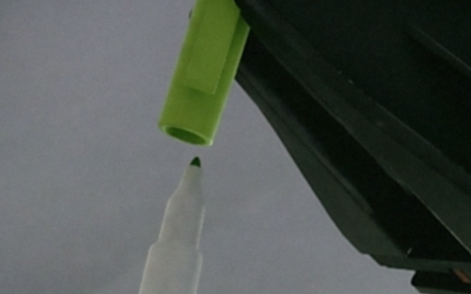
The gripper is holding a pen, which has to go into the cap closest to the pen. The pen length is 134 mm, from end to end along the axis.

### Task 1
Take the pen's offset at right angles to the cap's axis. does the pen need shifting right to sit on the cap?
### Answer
no
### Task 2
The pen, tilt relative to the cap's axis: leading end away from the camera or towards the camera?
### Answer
Away
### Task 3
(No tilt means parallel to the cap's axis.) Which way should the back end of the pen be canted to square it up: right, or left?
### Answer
It should be canted left.
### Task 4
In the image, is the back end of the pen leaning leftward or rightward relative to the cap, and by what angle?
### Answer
Rightward, 4.2°
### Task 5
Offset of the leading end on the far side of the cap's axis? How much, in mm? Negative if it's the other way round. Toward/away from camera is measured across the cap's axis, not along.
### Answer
+6.6
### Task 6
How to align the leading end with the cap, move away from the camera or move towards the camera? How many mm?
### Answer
Towards, 6.6 mm
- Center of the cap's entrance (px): (184, 135)
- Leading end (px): (197, 156)
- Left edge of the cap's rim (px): (163, 127)
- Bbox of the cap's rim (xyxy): [163, 126, 205, 143]
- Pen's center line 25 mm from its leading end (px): (175, 261)
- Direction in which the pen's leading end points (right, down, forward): [0.13, -0.86, 0.49]
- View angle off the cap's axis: 76.8°
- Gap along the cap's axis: 1.9 mm
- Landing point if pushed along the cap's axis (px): (200, 148)
